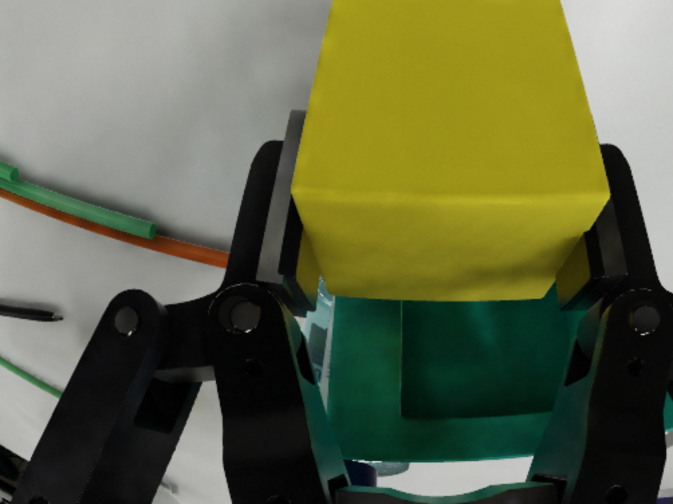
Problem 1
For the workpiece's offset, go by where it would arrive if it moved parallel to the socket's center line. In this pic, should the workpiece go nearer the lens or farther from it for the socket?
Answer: Nearer

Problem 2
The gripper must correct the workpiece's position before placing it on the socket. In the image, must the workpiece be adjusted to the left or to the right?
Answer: To the right

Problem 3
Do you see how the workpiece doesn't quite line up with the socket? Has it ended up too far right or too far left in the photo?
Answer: It's ended up too far left.

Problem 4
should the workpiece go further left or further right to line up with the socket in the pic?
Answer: further right
